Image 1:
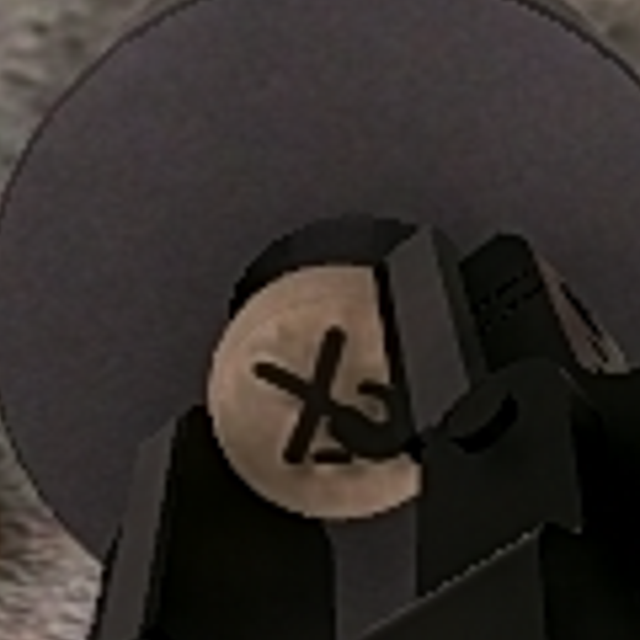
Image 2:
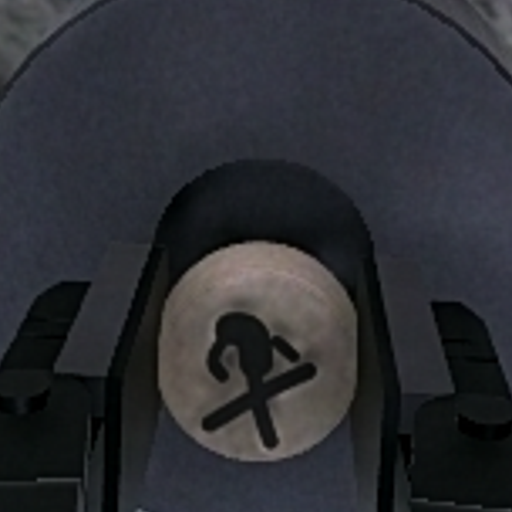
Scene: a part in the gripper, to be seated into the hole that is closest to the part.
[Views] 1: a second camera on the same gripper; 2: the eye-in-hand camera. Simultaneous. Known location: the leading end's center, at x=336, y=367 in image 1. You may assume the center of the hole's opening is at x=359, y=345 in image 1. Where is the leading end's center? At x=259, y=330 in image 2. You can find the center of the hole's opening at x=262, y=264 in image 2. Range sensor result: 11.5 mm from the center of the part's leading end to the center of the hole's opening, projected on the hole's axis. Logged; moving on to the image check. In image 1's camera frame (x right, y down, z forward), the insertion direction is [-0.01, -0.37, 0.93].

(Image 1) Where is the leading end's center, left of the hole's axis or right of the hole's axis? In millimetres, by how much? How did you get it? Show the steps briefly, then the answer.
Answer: Leading end at x=336, y=367, hole at x=359, y=345
Gap along the axis ≈ 11.5 mm
Pushed straight in, it lands at x=338, y=325
Its miss has a component of 21.2 px left
Scale that way ≈ 9.09 px/mm
Offset = 21.2 / 9.09 = 2.3 mm
Answer: left, 2.3 mm
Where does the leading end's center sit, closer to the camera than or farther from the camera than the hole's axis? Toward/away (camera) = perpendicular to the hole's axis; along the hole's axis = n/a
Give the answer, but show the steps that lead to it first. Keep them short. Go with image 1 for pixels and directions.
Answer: Image 1: leading end at x=336, y=367, hole at x=359, y=345
Image 2: leading end at x=259, y=330, hole at x=262, y=264
Let g be the gap along the axis, d the offset away from image 1's camera, and s the offset to the right in image 1
s ≈ -2.3 mm
In image 1 it looks 2.3 mm out along the axis: 0.38 g + 0.92 d + 0.02 s = 2.3
In image 2 it looks 7.9 mm out along the axis: 0.44 g - 0.71 d - 0.55 s = 7.9
Solving: g = 11.5 mm, d = -2.2 mm
Answer: closer
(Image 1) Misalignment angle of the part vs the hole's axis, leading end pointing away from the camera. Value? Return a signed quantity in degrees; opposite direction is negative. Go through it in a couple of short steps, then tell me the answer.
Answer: If it were straight, the part would be seen about 23° from end-on
It's seen about 27° from end-on
Its tail end leans 27 - 23 = 4° farther from the camera, so its leading end points closer to the camera
Answer: -4
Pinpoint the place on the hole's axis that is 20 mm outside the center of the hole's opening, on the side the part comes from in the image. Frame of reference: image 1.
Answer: x=359, y=423
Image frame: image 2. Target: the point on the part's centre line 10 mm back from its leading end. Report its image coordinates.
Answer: x=257, y=367
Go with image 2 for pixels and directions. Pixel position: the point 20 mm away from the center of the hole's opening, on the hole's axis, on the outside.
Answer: x=254, y=341
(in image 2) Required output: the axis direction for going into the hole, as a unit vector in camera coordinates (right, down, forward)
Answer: [0.04, -0.22, 0.98]
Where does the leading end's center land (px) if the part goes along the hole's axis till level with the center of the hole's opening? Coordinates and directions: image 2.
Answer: x=264, y=287
